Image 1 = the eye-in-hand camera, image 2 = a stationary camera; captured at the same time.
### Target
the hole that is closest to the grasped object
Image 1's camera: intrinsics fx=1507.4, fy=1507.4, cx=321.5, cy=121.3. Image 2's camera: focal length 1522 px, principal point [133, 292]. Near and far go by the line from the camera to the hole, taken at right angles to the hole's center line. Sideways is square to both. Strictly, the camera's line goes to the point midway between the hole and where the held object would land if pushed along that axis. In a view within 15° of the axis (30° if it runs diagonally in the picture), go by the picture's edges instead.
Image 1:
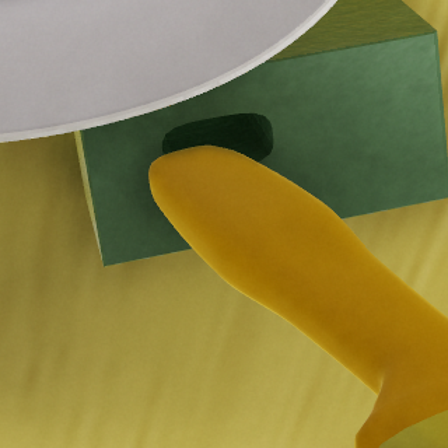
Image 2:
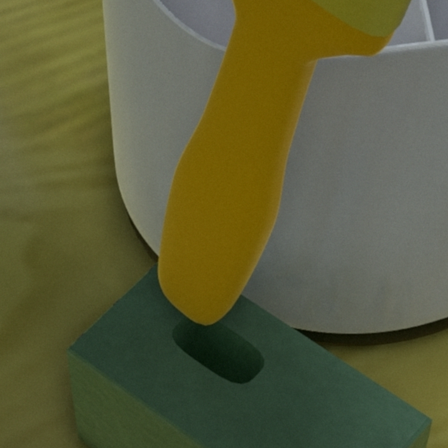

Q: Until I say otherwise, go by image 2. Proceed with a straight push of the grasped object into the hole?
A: Not yet. Swing the grasped object's rear end 9° left and 7° away from the camera, pivoting on its leading end. Shift the grasped object 6.5 mm right and 6.2 mm toward the camera. Then push it straight in.
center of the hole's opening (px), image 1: [218, 144]
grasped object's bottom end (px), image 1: [179, 162]
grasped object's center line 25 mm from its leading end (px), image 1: [228, 202]
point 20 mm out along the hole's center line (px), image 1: [237, 179]
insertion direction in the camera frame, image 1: [-0.24, -0.32, 0.92]
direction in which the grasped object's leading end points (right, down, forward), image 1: [-0.43, -0.27, 0.86]
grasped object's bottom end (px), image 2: [188, 306]
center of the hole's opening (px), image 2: [217, 348]
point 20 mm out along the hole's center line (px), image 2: [218, 295]
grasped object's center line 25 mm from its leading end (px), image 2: [207, 250]
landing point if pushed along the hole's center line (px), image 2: [188, 325]
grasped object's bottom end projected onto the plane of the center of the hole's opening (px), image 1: [173, 149]
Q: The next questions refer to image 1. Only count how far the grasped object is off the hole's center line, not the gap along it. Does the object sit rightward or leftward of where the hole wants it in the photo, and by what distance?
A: Leftward, 8.4 mm
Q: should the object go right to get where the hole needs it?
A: yes
